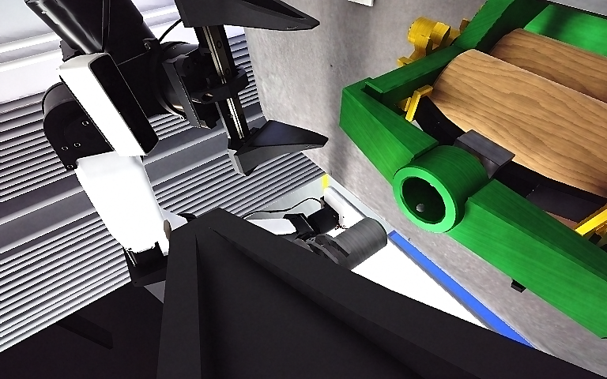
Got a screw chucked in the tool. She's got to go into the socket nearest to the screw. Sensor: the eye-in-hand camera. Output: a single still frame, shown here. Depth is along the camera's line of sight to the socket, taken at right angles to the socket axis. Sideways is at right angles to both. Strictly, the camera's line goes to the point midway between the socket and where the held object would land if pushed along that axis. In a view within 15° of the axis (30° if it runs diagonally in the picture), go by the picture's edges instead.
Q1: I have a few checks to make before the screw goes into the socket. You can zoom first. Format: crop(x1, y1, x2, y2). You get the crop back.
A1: crop(300, 120, 490, 310)
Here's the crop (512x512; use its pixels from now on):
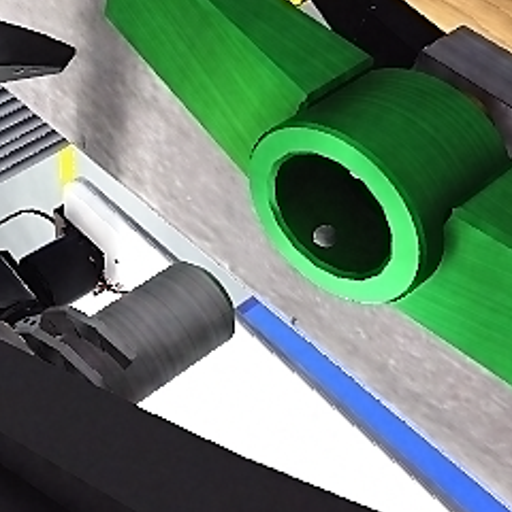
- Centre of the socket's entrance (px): [325, 216]
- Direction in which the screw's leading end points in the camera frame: [0.83, -0.45, 0.32]
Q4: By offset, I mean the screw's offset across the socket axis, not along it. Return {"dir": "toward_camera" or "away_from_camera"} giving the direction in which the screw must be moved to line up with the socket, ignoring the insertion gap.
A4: {"dir": "away_from_camera"}
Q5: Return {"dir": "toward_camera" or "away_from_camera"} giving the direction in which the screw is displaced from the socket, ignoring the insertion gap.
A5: {"dir": "toward_camera"}
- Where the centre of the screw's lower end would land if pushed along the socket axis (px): [335, 208]
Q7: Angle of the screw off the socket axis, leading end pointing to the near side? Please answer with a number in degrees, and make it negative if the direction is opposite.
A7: 1
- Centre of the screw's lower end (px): [209, 295]
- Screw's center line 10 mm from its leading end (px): [150, 334]
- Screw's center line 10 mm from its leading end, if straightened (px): [151, 335]
